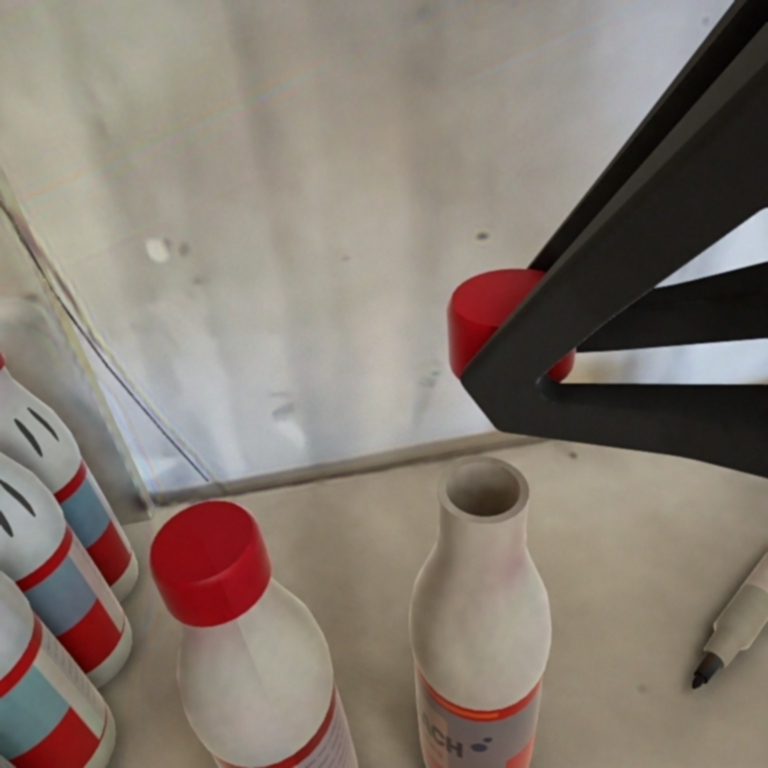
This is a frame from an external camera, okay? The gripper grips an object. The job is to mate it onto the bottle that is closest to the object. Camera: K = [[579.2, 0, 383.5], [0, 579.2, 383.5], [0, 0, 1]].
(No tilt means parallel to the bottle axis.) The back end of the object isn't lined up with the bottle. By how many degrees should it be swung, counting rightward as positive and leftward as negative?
+3°

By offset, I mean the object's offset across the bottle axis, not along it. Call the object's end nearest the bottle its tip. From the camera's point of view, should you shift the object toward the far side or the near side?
The near side

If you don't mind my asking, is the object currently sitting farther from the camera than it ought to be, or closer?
farther

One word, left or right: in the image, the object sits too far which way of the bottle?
right

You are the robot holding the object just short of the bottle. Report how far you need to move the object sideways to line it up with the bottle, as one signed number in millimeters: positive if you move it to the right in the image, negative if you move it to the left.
-4.6 mm

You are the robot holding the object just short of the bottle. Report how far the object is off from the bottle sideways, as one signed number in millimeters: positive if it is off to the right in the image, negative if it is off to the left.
+4.6 mm
